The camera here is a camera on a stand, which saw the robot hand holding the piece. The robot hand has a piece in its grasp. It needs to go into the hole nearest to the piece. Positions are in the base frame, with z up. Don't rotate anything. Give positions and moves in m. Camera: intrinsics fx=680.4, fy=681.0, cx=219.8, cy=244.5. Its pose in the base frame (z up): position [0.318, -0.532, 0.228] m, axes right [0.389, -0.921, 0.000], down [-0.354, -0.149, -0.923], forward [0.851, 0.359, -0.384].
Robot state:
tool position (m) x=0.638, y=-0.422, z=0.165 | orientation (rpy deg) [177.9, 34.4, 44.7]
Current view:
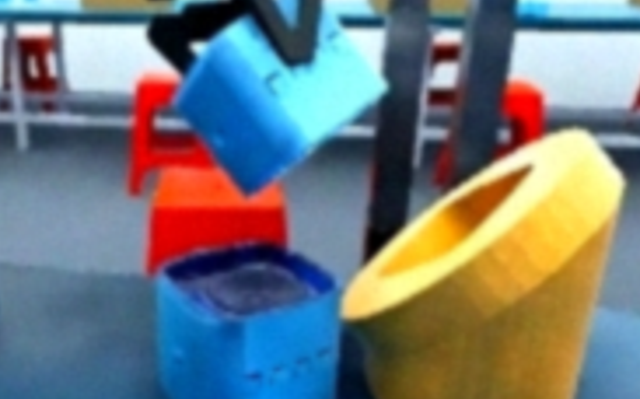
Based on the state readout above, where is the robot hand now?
x=0.638, y=-0.422, z=0.165

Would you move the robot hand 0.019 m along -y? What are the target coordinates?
x=0.638, y=-0.441, z=0.165
